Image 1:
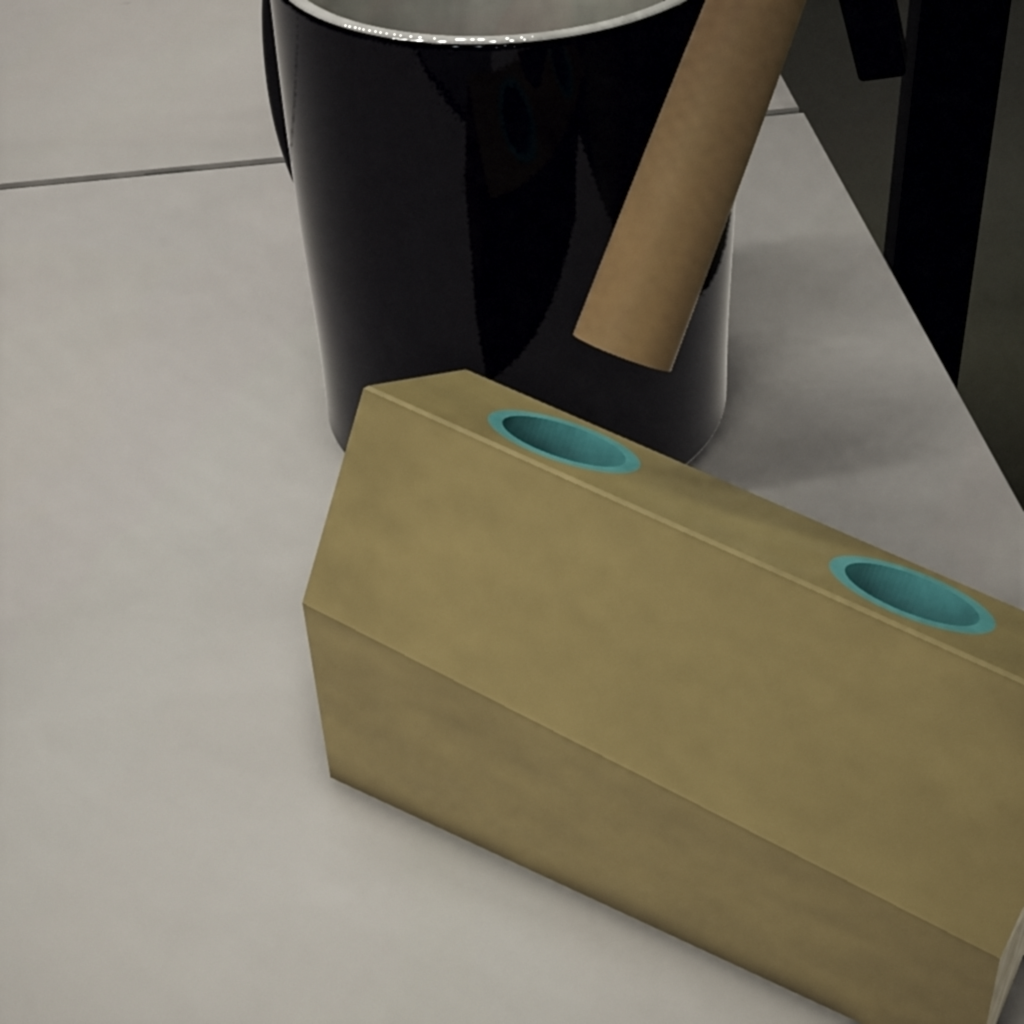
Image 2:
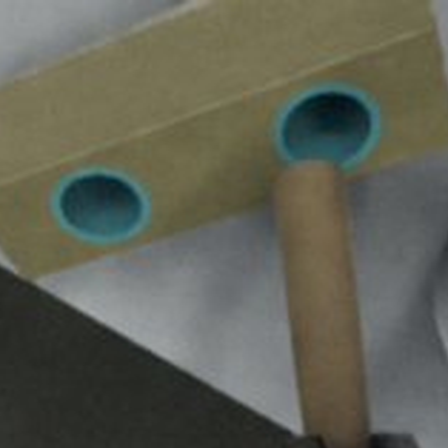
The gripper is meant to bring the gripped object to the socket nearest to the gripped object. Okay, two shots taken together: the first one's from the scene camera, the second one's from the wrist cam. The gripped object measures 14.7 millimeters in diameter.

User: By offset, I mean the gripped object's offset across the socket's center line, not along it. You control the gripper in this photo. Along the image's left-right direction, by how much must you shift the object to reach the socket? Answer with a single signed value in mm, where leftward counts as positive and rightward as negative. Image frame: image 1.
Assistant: +3.9 mm

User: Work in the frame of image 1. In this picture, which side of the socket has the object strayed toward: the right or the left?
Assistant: It has strayed toward the right.

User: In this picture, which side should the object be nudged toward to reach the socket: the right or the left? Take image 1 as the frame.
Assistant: It should be nudged toward the left.

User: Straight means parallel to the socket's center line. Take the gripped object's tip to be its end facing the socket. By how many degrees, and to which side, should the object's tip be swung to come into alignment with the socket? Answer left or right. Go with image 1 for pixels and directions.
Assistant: 2.7 degrees, right

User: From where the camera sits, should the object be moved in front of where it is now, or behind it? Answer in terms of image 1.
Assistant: behind

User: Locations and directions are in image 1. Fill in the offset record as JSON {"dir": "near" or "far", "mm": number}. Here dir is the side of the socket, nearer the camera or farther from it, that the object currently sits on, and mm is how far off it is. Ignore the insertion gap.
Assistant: {"dir": "near", "mm": 2.5}

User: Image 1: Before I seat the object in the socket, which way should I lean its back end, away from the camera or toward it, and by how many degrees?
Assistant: Toward the camera, by 5.9 degrees.

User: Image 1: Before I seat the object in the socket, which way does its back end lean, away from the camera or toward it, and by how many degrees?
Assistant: Away from the camera, by 5.9 degrees.

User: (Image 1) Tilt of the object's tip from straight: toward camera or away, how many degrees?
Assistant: Toward, 5.9°
